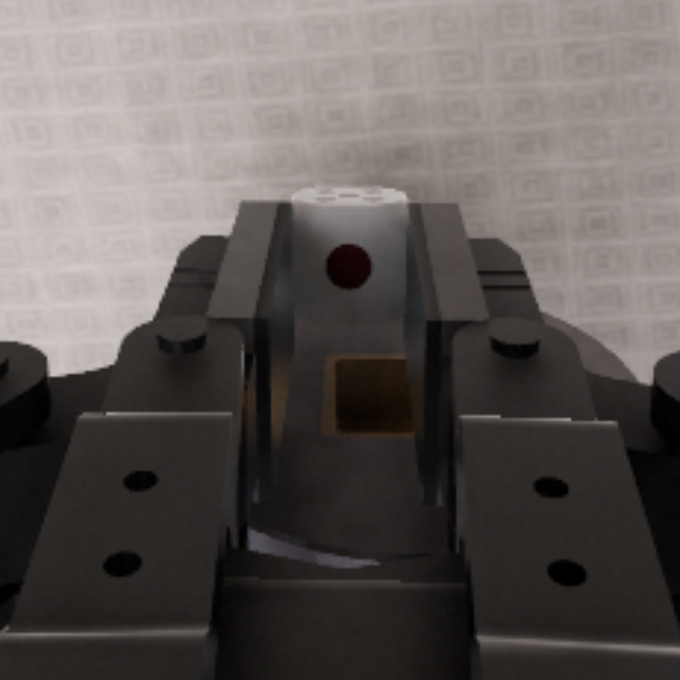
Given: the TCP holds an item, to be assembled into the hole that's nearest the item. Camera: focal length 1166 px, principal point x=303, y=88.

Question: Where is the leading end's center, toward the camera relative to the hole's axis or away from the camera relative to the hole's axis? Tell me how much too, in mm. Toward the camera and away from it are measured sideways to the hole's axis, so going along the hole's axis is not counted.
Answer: away, 8 mm
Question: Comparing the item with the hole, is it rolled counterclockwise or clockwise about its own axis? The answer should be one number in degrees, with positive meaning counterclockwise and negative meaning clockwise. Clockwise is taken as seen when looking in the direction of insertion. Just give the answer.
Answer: 0
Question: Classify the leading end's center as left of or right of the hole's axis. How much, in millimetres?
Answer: left, 7 mm
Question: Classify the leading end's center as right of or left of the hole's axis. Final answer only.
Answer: left
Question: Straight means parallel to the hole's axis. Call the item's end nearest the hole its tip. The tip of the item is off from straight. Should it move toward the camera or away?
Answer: away
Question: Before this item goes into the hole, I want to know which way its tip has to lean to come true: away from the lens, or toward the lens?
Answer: Away from the lens
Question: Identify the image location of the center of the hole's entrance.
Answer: x=402, y=393
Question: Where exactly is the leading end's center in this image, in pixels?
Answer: x=349, y=311
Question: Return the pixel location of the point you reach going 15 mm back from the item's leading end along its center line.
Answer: x=349, y=205
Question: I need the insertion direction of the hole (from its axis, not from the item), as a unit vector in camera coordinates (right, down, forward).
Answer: [0.02, 0.96, 0.29]
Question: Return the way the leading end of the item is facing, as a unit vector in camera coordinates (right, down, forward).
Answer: [0.01, 1.00, 0.08]
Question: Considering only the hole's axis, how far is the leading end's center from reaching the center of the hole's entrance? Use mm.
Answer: 8 mm
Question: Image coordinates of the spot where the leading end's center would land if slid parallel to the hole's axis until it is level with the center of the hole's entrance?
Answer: x=350, y=362
